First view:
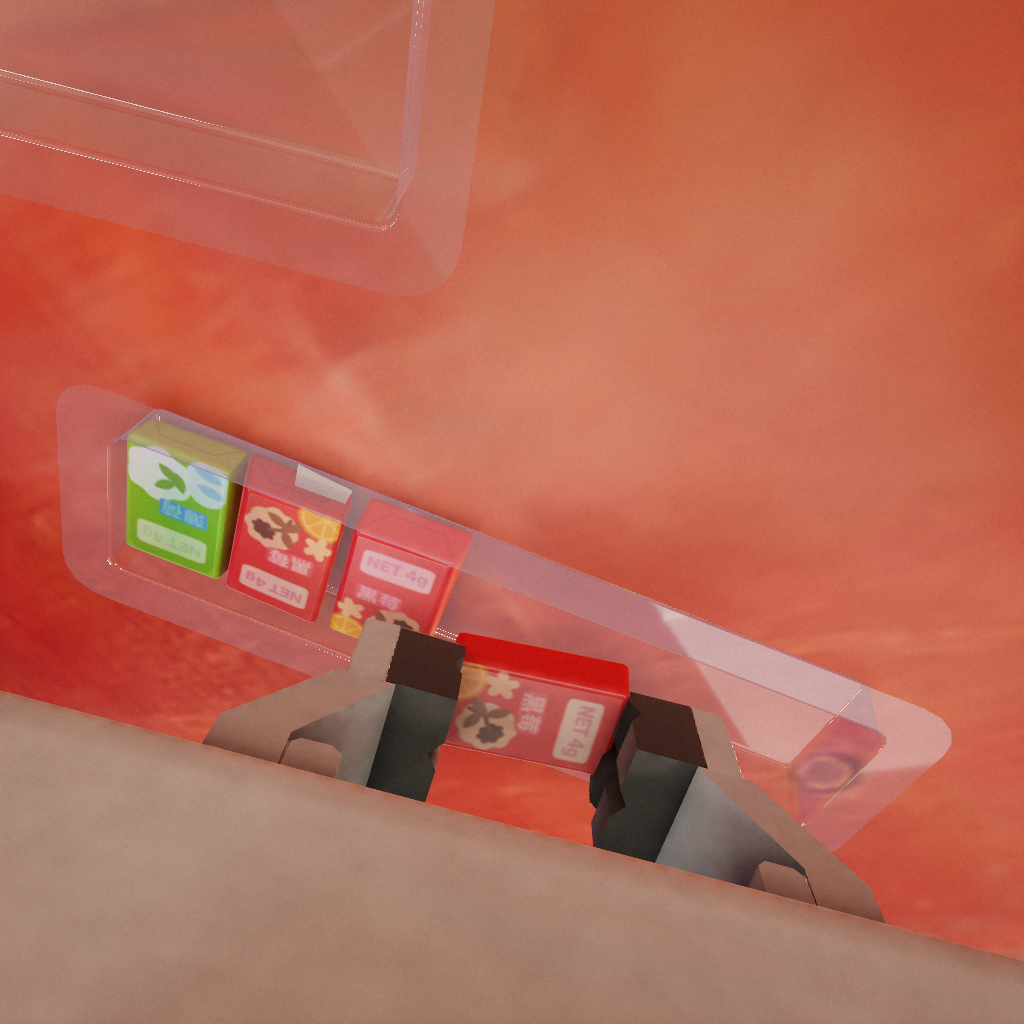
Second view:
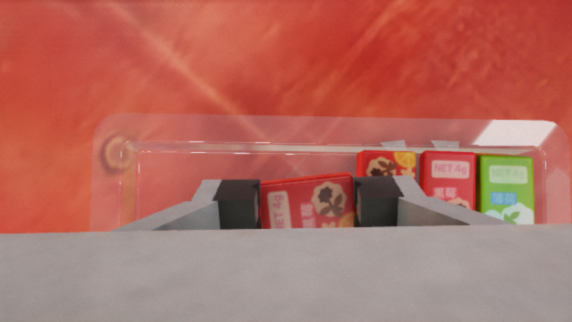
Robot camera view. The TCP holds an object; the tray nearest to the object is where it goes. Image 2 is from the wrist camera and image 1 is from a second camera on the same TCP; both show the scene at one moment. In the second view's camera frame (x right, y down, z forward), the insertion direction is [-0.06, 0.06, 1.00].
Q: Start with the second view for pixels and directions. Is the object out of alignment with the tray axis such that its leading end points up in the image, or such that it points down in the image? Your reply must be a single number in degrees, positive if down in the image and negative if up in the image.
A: -11
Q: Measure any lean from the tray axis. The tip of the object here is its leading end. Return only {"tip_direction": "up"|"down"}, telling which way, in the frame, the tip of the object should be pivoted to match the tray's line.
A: {"tip_direction": "down"}
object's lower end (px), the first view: (533, 687)
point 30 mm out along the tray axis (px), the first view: (419, 813)
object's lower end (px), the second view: (306, 206)
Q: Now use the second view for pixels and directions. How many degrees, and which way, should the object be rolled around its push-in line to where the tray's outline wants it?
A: 8° clockwise.
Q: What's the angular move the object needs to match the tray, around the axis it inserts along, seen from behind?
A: 8 degrees clockwise
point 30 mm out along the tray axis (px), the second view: (362, 198)
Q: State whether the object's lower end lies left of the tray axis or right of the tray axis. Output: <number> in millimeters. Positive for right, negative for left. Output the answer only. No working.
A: -9.8
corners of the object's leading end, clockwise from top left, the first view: (458, 627), (631, 662), (603, 744), (440, 711)
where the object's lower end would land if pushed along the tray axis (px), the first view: (541, 658)
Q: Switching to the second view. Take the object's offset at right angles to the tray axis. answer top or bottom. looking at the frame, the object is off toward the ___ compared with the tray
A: bottom
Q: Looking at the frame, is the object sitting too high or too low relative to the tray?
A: Too low
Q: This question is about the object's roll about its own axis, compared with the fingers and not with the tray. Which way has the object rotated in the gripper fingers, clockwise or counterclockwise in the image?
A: Counterclockwise
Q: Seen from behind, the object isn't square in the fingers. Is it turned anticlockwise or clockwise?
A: anticlockwise
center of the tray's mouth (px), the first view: (477, 646)
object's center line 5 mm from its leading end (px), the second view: (307, 210)
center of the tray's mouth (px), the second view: (338, 195)
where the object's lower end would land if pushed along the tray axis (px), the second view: (304, 205)
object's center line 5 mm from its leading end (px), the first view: (531, 710)
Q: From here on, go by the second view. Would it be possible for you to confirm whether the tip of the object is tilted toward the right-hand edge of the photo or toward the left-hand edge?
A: It is tilted toward the right-hand edge.
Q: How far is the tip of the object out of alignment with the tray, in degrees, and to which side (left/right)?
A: 5 degrees, right
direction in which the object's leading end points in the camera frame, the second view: [0.03, -0.13, 0.99]
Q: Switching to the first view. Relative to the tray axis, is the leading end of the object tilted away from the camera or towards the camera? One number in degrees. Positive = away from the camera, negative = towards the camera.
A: 11
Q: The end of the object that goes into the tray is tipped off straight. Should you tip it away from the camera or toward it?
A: toward
